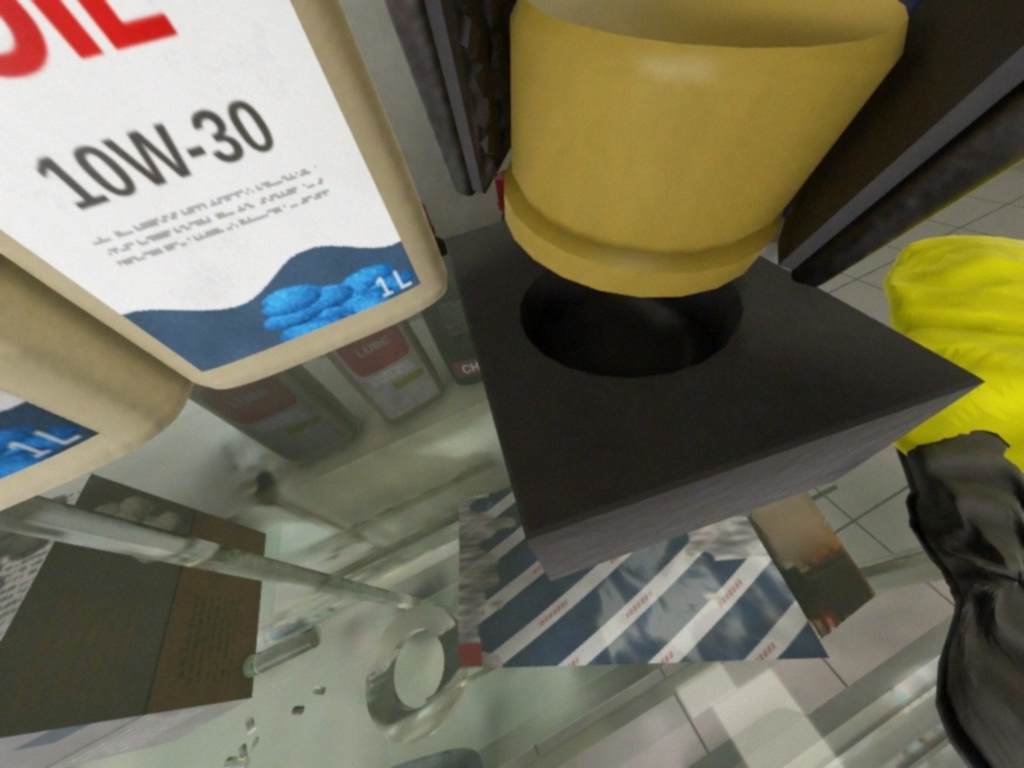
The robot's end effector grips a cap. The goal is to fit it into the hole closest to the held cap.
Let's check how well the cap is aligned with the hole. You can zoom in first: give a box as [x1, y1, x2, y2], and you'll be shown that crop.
[430, 0, 950, 520]
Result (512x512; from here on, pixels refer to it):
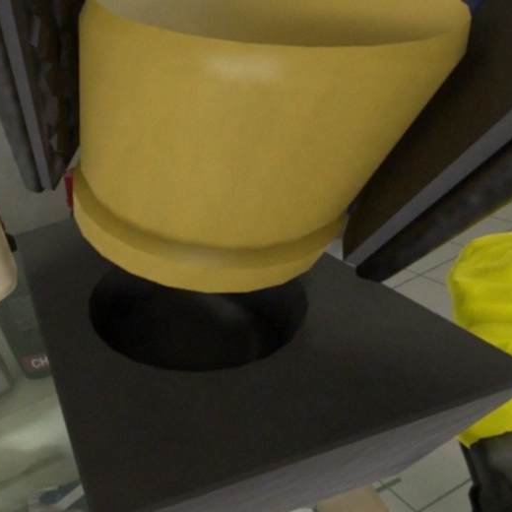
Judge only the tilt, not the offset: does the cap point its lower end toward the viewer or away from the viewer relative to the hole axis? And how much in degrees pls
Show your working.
If it were straight, the cap would be seen about 68° from end-on
It's seen about 61° from end-on
Its back end leans 68 - 61 = 7° toward the viewer, so its lower end points away from the viewer
So: away, 7 degrees
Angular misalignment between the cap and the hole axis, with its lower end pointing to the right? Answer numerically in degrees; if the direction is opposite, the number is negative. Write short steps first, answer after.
Lower end at (195, 203)
20 mm back along its center line: (245, 49)
If it were straight, that would be at (210, 47)
The difference has a component of 36.5 px to the right
At about 8.45 px/mm, that's 36.5 / 8.45 = 4.3 mm
Its back end leans asin(4.3 / 20) = 12° that way, so its lower end points to the left
So: -12
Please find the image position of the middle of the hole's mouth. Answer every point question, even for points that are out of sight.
(187, 294)
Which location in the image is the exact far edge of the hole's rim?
(192, 242)
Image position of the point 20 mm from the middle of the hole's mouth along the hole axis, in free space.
(196, 204)
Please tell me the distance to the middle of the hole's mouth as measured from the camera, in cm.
7.8 cm
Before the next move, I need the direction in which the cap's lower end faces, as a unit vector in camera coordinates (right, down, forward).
[0.01, 0.50, 0.87]
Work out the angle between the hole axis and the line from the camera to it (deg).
54 degrees
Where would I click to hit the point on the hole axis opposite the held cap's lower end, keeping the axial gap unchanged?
(196, 204)
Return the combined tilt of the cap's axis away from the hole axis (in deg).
14 degrees
